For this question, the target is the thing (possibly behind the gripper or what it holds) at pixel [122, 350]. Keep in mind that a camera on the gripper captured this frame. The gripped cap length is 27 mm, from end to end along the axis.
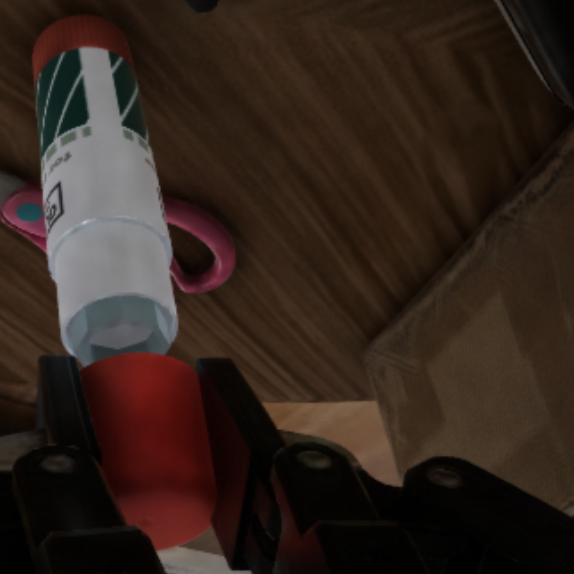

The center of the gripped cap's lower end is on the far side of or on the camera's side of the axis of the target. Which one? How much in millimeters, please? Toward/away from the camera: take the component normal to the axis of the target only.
2.6 mm to the camera's side
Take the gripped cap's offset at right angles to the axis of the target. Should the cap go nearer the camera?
No
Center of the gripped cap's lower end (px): (131, 395)
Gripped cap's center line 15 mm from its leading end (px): (139, 465)
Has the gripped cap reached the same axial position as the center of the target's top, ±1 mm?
No
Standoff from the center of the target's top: 12.9 mm
